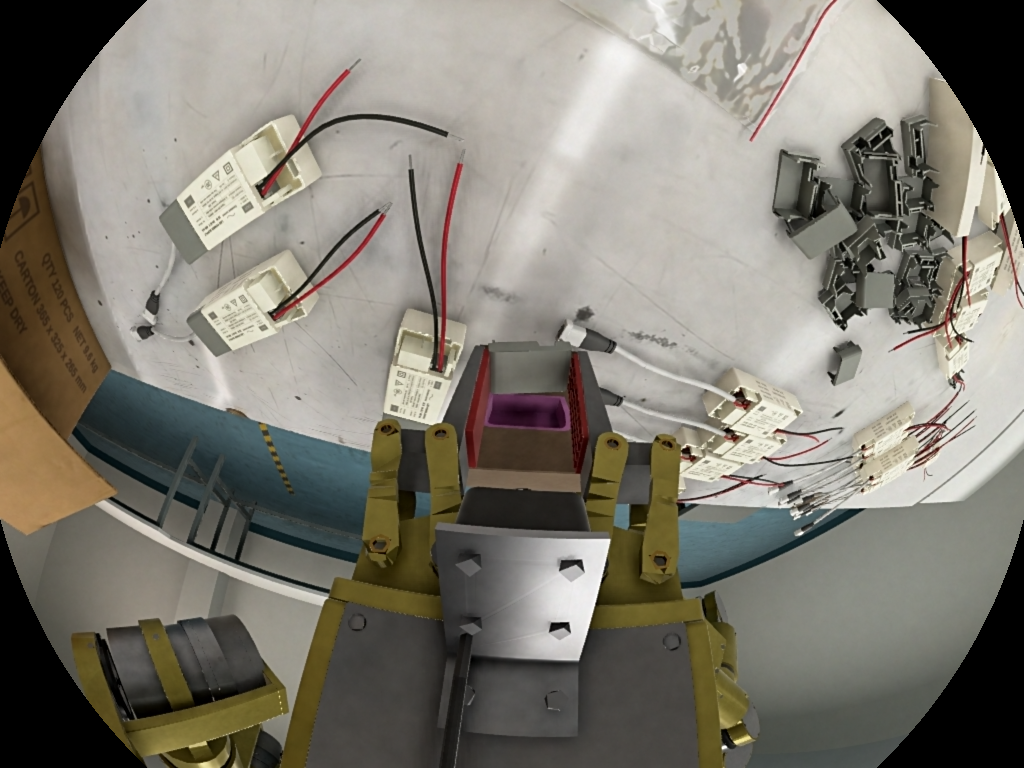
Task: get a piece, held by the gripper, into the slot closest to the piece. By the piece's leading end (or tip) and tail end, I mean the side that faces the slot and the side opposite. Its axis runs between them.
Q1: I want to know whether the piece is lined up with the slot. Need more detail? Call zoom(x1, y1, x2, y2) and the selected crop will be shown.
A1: zoom(430, 300, 610, 480)
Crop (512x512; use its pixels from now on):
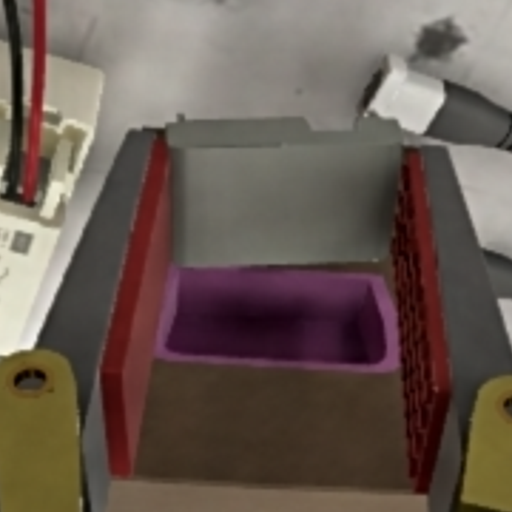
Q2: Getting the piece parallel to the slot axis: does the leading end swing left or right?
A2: left
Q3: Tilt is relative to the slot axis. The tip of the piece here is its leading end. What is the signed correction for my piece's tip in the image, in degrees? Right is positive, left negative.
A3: -5°
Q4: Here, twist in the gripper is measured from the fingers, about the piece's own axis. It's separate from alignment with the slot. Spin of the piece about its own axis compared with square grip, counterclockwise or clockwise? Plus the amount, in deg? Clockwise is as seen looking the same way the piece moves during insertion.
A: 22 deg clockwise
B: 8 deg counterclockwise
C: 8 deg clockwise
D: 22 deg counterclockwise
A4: B
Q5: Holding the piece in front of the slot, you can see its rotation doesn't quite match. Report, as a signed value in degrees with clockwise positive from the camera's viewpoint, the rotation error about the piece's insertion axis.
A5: -5 degrees
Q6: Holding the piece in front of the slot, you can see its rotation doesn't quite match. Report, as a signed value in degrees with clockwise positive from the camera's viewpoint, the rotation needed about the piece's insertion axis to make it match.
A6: +5 degrees
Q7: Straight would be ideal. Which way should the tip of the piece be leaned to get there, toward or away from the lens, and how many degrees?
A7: Away from the lens, 11°
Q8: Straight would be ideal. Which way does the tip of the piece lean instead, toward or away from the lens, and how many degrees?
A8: Toward the lens, 11°
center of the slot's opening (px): (274, 315)
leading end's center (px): (277, 236)
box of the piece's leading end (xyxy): [167, 207, 389, 268]
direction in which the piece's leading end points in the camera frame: [-0.02, 0.81, 0.59]
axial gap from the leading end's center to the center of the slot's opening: 23.1 mm
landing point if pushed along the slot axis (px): (264, 313)
